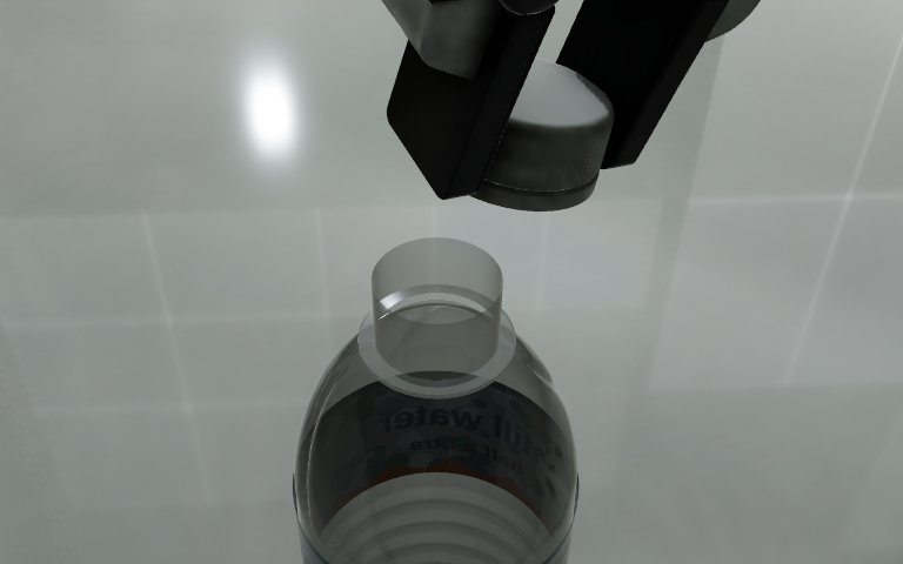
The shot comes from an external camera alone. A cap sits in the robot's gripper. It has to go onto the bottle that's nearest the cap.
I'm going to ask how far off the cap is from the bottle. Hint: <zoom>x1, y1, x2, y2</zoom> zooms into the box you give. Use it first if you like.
<zoom>230, 50, 700, 520</zoom>
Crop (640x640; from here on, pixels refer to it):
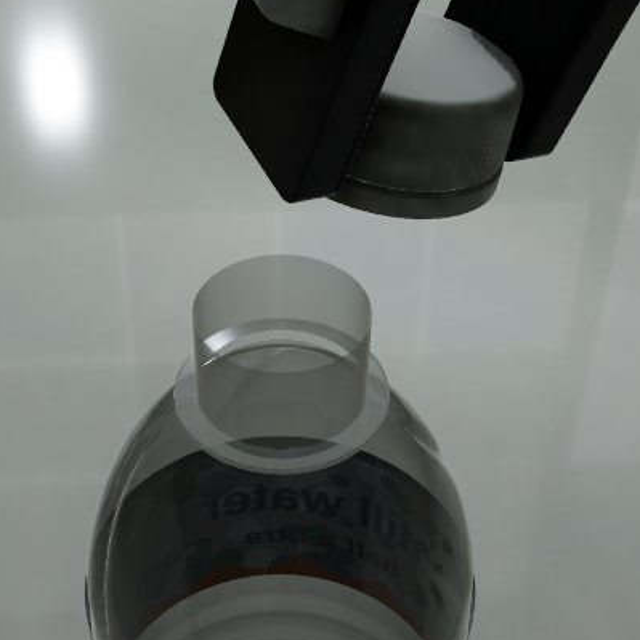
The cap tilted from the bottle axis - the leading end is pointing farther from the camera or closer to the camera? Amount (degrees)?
Closer, 6°
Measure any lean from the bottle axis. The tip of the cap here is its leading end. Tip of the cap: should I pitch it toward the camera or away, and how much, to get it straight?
Away, 6°
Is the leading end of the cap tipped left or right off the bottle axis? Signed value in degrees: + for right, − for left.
-9
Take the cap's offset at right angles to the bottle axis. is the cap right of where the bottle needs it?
yes
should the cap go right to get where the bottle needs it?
no
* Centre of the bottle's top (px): (281, 386)
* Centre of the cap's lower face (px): (382, 155)
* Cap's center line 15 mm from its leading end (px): (408, 49)
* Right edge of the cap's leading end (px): (497, 176)
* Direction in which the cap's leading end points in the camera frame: [-0.18, 0.80, 0.57]
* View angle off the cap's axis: 62°
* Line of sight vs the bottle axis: 46°
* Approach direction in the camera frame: [-0.02, 0.75, 0.66]
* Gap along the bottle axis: 42.0 mm
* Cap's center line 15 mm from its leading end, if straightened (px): (388, 53)
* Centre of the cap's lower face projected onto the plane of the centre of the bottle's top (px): (366, 390)
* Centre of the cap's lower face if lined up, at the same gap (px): (283, 151)
